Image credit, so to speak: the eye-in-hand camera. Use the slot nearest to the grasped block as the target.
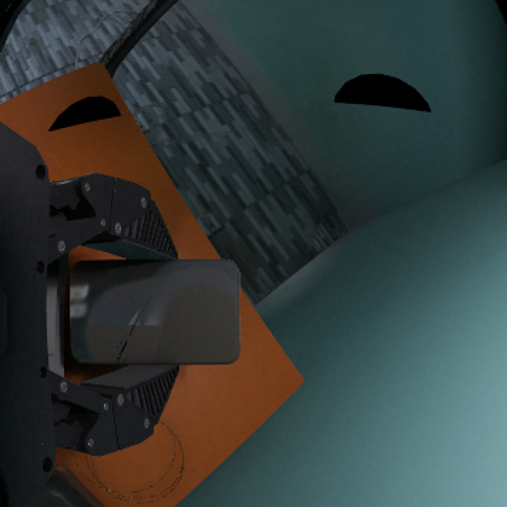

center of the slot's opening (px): x=48, y=304
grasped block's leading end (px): x=74, y=311
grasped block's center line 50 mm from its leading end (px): x=148, y=312
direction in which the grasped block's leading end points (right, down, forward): [-0.97, 0.00, -0.26]
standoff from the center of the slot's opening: 21.1 mm
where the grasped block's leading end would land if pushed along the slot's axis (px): x=46, y=311
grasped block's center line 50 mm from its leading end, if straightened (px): x=148, y=312
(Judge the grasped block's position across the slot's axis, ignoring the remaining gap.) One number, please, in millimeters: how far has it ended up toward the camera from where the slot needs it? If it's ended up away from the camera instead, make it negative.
+3.3 mm
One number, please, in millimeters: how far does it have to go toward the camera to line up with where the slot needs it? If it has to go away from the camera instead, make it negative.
-3.3 mm
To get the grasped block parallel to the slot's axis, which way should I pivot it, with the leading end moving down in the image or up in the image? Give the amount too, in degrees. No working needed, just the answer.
0 deg
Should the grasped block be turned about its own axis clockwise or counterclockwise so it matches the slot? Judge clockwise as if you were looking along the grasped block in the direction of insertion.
clockwise
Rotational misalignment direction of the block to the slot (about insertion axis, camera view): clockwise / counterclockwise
counterclockwise
